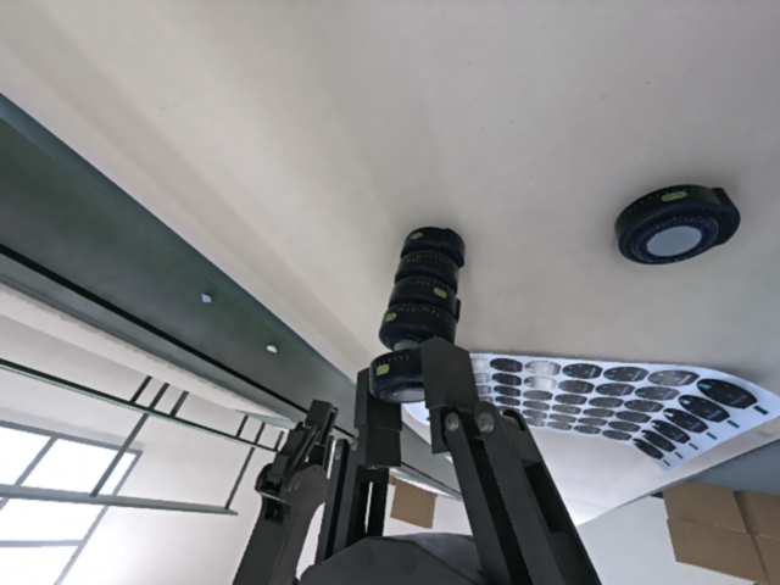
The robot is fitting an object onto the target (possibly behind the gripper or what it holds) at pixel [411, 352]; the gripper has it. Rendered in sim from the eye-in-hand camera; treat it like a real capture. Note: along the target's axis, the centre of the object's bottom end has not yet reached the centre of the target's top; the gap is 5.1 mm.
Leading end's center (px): (409, 363)
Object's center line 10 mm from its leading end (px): (412, 389)
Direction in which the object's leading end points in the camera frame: [-0.05, -0.83, 0.56]
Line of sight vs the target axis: 67 degrees
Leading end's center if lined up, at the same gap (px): (409, 364)
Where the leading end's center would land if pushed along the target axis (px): (412, 350)
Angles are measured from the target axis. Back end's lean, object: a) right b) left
a
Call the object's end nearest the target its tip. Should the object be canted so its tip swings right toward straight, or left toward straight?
Right
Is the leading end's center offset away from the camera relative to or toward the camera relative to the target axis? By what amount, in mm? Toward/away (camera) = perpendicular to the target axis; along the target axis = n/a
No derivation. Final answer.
Toward, 1.6 mm
